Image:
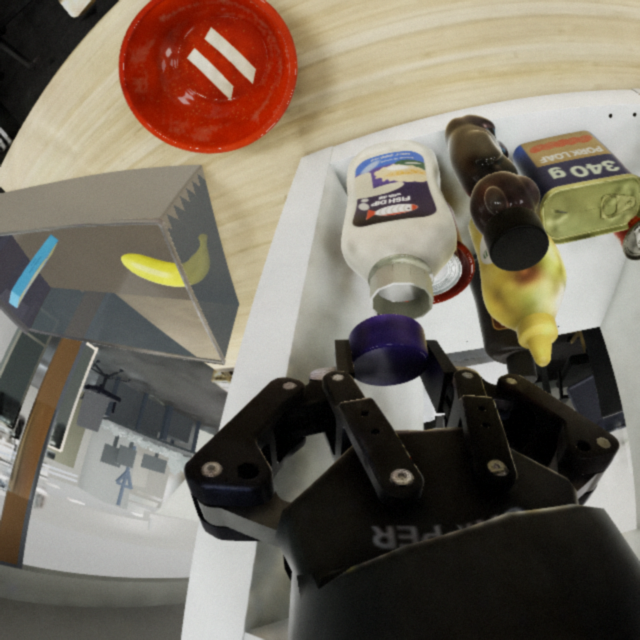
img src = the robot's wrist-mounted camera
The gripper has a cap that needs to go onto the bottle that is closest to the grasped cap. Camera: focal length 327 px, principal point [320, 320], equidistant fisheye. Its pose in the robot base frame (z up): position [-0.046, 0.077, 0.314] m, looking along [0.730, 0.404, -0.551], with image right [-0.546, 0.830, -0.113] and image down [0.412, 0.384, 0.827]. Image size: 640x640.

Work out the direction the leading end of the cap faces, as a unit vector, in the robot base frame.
[0.12, -0.04, -0.99]

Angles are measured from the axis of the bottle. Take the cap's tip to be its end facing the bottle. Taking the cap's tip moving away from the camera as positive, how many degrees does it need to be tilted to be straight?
-3°

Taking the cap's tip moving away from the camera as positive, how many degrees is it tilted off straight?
3°

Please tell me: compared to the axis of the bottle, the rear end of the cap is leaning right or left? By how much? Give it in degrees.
Right, 6°

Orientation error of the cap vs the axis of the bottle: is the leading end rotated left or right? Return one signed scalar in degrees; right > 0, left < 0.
-6

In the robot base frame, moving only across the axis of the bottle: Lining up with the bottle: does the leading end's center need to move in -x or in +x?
-x
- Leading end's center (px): [385, 338]
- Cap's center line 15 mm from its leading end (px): [388, 363]
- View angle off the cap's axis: 56°
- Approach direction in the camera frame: [0.11, -0.83, 0.55]
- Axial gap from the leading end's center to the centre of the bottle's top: 23 mm
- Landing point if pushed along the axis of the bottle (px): [385, 303]
